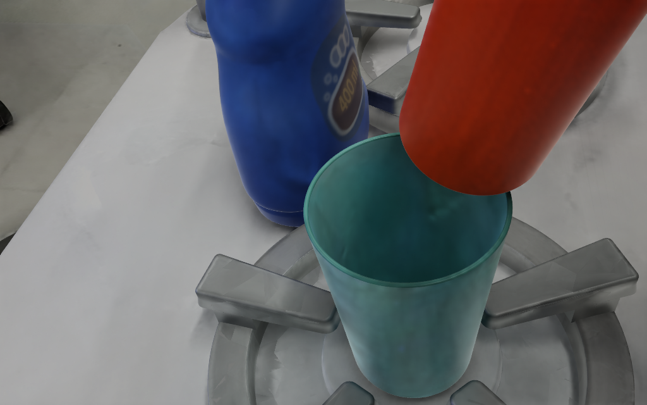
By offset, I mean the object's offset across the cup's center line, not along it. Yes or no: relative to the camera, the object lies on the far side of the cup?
Yes

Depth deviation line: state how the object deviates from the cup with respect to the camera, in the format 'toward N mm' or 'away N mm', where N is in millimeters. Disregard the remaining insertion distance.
away 14.8 mm

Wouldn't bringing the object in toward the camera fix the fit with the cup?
Yes

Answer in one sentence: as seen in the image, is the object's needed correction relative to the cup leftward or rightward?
Its needed correction is leftward.

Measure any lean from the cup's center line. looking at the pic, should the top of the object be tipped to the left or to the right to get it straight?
left

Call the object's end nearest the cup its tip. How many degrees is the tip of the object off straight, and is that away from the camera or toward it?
12.7°, away from the camera

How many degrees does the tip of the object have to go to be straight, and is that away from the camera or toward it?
12.7°, toward the camera
